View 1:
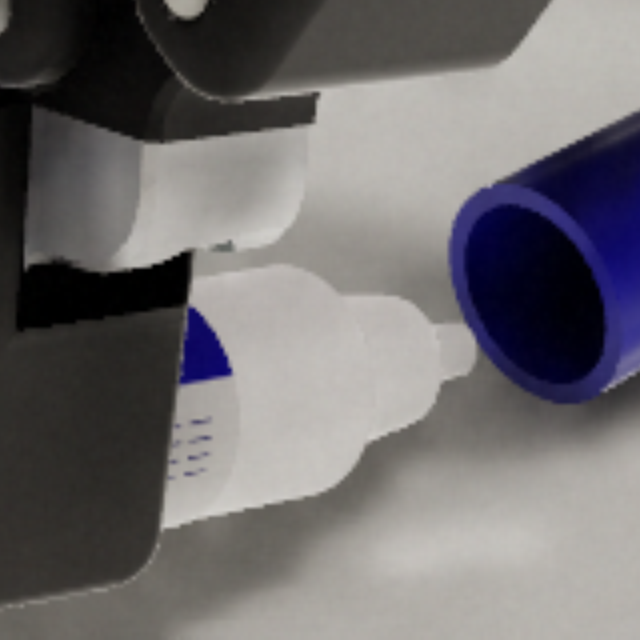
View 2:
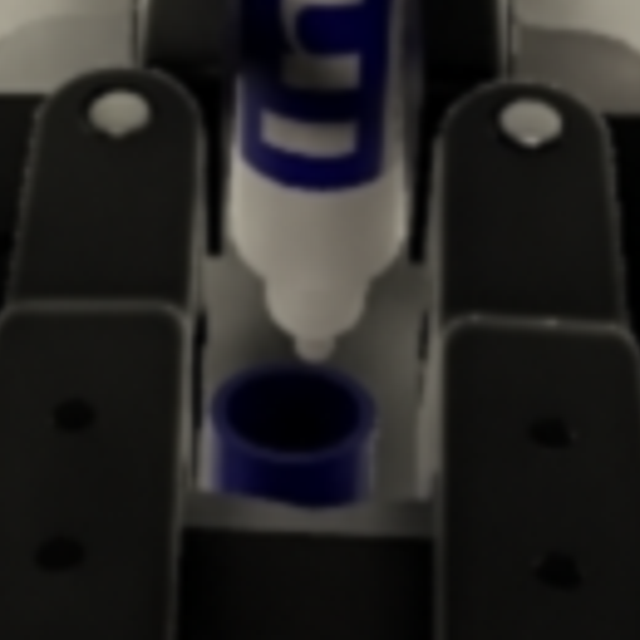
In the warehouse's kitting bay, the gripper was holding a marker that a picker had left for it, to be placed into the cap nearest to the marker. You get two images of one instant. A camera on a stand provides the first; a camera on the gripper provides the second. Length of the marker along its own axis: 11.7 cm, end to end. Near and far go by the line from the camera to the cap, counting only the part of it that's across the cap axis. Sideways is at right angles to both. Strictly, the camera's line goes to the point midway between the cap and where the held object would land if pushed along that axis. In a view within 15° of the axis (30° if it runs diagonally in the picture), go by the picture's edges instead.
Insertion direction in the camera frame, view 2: [-0.02, 0.92, 0.39]
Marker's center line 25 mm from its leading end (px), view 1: (228, 392)
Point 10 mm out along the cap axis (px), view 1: (445, 343)
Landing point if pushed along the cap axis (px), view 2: (311, 398)
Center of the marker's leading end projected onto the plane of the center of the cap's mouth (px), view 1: (517, 315)
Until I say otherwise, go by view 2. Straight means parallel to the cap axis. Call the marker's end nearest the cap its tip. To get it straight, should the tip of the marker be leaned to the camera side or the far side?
Lean it 16° to the camera side.
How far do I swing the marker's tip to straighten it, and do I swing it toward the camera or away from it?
16°, toward the camera
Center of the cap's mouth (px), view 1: (535, 294)
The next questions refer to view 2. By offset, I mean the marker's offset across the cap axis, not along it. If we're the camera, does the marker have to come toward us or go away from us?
toward us
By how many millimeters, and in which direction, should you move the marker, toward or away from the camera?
2.5 mm toward the camera
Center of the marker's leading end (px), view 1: (458, 348)
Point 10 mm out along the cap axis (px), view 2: (295, 333)
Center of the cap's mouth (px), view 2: (292, 410)
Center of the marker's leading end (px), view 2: (313, 347)
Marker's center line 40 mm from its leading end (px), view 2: (323, 72)
